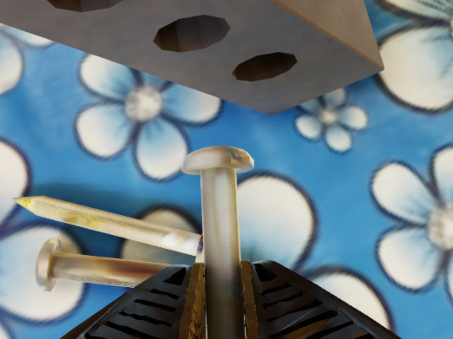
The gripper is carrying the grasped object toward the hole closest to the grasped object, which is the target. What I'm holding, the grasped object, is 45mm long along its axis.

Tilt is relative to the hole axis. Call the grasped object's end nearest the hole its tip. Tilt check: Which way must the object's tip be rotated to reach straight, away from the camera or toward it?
The tip must be rotated 5.1° away from the camera.

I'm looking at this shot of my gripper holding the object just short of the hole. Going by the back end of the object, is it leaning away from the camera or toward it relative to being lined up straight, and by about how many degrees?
Away from the camera, 5.1°

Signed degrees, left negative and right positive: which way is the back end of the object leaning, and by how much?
-8.9°

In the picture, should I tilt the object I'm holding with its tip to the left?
Yes

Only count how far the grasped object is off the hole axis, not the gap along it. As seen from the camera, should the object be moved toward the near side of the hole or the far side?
near

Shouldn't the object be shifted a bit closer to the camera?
Yes
